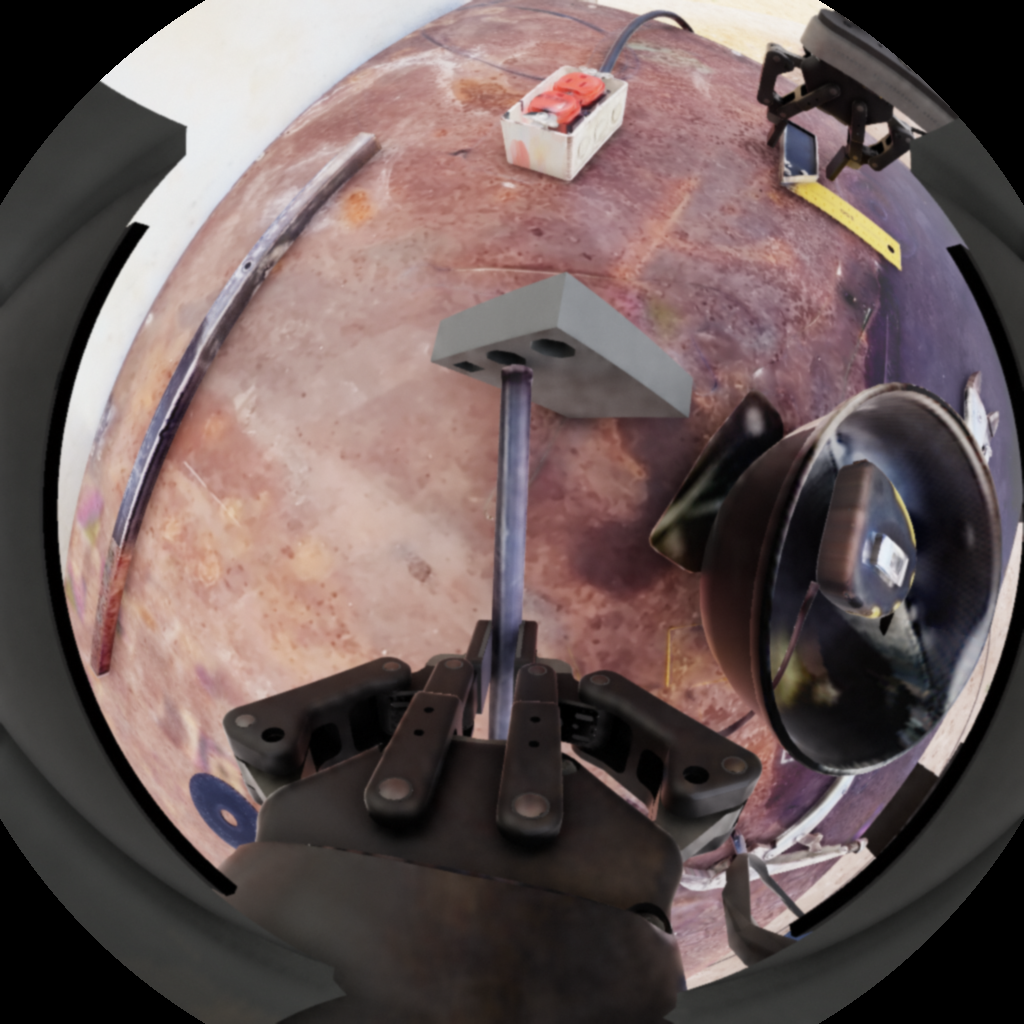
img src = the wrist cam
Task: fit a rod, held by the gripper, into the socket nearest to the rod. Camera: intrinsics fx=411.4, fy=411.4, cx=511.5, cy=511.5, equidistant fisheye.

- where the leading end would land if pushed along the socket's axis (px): x=518, y=361

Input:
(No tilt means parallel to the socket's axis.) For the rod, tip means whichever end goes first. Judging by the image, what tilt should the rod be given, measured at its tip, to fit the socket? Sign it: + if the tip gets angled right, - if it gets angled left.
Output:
8°

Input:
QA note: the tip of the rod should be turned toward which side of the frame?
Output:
Right
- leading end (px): x=517, y=367
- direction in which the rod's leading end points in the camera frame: [0.04, -1.00, -0.02]
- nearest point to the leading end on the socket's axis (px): x=504, y=365

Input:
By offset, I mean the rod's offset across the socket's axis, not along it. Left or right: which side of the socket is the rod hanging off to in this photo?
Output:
right
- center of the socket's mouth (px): x=505, y=358
